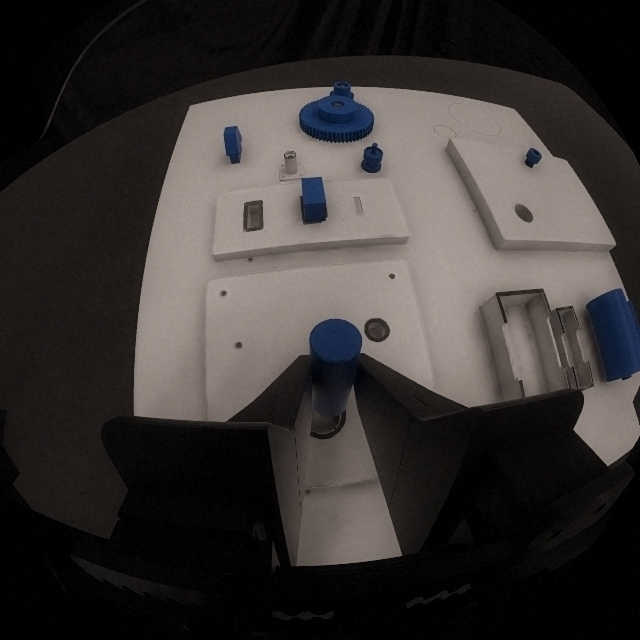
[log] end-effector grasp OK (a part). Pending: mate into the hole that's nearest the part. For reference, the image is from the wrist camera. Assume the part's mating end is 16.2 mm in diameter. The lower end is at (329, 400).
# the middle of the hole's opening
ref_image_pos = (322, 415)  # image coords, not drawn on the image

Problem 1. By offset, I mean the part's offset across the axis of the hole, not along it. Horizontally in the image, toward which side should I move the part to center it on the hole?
The left.

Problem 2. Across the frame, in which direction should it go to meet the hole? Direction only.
left

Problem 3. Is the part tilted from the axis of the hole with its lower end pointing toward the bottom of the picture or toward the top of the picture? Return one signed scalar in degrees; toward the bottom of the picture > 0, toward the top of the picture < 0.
+17

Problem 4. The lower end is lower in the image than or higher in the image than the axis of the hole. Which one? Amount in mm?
6.6 mm higher

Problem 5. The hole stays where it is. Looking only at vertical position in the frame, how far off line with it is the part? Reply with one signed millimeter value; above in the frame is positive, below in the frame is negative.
+6.6 mm

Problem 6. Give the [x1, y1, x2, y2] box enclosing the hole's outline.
[303, 397, 341, 433]

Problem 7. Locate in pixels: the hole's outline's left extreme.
(303, 415)

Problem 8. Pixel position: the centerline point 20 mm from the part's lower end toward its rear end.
(331, 381)

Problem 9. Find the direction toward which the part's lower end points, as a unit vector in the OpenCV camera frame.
[-0.01, 0.60, 0.80]

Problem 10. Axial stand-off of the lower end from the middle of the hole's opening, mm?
Unclear from nearly end-on: probably 0 to 15 mm. A look from the side would settle it.

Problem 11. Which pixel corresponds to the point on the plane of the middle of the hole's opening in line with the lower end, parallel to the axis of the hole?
(329, 401)
